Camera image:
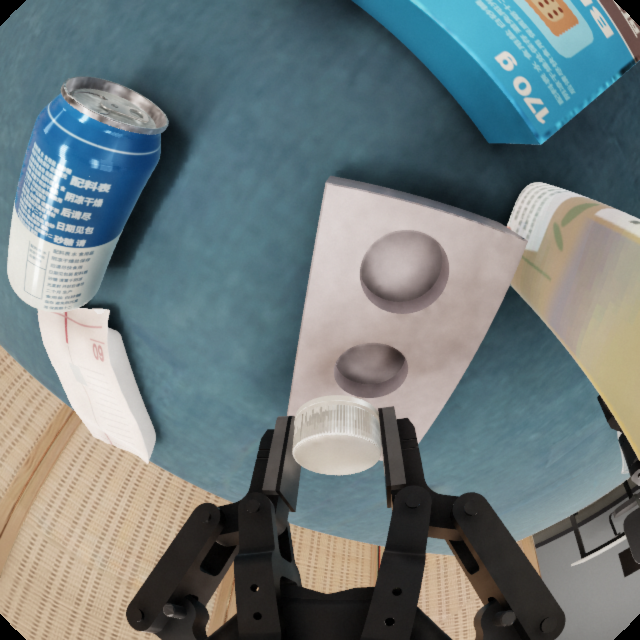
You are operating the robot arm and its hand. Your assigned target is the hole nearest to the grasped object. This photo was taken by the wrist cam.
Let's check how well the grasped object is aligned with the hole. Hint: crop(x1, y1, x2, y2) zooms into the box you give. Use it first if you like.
crop(230, 280, 430, 480)
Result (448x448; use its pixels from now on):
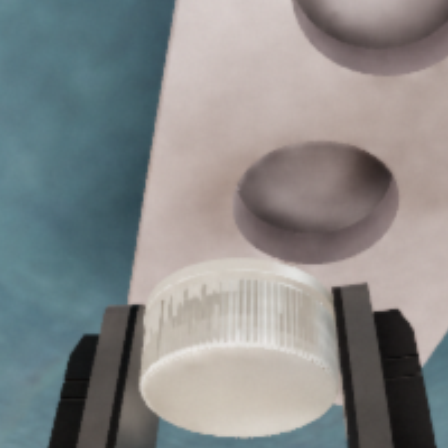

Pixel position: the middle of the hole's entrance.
[316, 207]

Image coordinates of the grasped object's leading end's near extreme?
[236, 256]

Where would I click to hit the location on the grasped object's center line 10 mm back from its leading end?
[239, 361]

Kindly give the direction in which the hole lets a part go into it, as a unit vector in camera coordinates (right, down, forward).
[0.09, -0.54, 0.84]

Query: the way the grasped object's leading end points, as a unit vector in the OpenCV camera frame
[0.06, -0.58, 0.81]

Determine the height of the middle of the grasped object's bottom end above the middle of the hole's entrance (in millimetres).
30.4

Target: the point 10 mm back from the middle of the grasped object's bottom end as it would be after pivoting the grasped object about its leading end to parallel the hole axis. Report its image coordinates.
[238, 360]

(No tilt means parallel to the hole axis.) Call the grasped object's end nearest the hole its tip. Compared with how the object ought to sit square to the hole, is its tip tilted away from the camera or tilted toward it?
Toward it

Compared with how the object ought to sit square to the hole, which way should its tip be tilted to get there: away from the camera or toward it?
Away from the camera

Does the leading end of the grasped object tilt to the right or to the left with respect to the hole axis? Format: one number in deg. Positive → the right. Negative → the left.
-2
